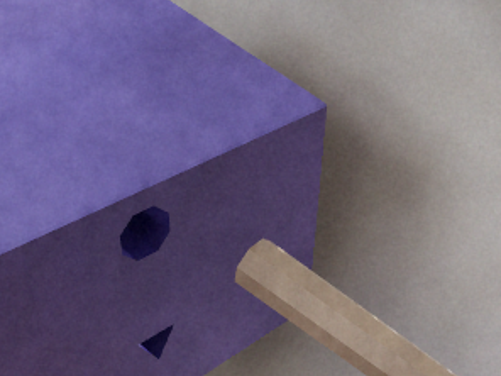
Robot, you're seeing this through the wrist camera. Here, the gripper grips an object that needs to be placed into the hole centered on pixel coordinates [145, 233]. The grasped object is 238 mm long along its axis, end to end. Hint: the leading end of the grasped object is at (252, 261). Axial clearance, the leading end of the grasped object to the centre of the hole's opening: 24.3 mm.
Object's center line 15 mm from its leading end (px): (351, 332)
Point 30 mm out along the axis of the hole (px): (298, 350)
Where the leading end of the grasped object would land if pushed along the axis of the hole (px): (117, 160)

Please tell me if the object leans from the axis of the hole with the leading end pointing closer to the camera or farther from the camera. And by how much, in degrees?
Closer, 11°

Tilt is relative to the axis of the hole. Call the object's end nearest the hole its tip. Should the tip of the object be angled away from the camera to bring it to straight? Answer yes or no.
yes

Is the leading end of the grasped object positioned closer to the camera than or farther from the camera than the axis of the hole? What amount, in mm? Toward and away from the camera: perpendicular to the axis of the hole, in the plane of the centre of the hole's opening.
Closer, 13 mm

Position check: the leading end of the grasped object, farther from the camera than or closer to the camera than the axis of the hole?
Closer
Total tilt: 11°
